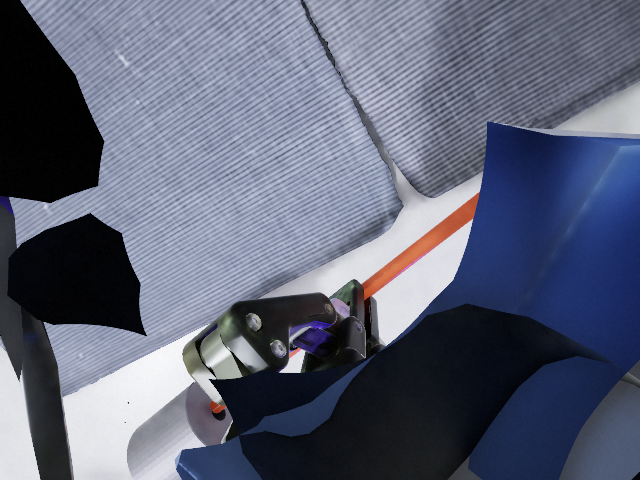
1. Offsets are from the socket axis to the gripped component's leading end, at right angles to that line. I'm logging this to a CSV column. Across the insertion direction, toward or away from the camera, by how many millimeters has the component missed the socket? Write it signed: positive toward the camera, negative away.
1.8
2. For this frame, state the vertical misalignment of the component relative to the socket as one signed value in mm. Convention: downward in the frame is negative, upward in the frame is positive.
+3.8 mm
